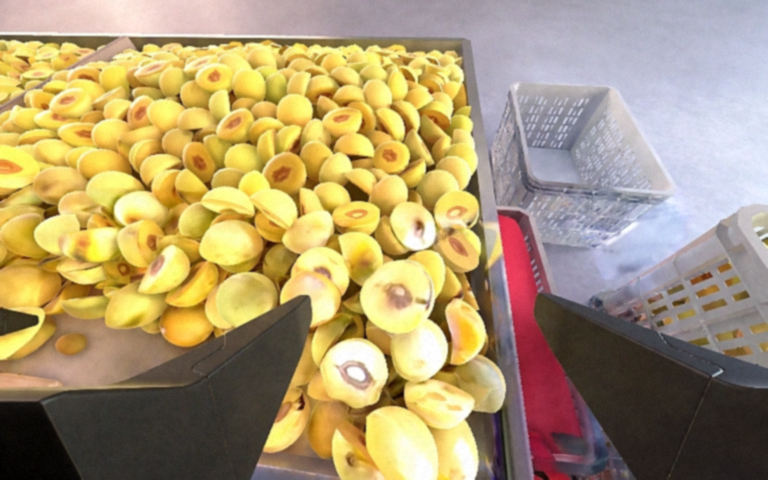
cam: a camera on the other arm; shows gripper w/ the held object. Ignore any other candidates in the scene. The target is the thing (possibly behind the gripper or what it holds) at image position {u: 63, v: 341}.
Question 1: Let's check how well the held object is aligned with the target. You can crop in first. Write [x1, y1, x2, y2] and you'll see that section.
[0, 260, 110, 370]
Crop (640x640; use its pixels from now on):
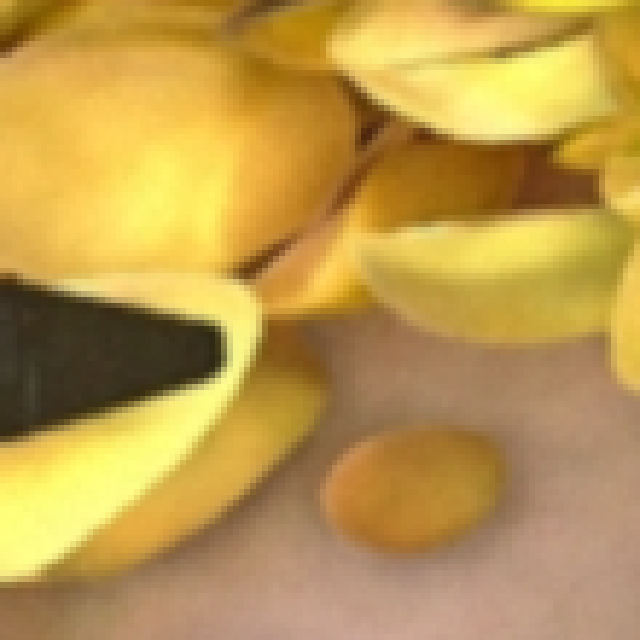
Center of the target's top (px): (371, 475)
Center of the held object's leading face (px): (111, 422)
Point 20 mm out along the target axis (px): (277, 455)
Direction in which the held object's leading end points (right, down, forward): [0.27, 0.57, 0.77]
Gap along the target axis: 55.7 mm
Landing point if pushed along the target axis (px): (395, 482)

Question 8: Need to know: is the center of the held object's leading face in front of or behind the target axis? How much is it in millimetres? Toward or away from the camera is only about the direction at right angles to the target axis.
In front, 7.1 mm

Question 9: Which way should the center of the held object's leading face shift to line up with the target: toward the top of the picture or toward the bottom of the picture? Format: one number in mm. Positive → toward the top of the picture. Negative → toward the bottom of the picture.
0.5

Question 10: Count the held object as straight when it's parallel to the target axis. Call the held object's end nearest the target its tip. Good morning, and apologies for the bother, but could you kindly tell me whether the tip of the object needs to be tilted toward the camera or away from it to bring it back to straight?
Away

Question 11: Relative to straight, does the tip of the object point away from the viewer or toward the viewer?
toward

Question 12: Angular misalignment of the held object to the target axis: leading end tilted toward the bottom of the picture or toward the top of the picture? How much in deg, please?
Down, 0.6°
